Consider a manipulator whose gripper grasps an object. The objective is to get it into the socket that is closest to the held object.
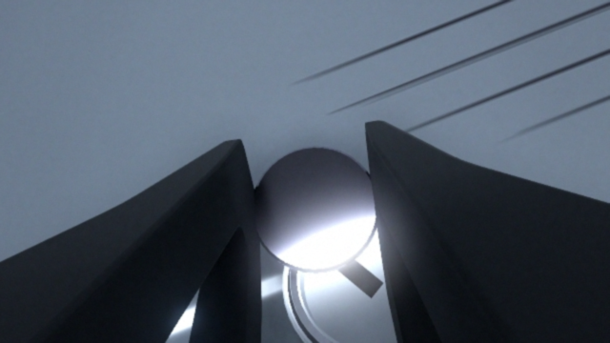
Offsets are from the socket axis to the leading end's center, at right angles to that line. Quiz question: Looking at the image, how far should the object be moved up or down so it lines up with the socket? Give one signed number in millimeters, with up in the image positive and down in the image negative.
-10 mm
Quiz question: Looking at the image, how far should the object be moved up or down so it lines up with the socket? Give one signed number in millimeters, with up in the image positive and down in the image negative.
-10 mm
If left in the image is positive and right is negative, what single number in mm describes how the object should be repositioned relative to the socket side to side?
-8 mm
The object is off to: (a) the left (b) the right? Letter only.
a
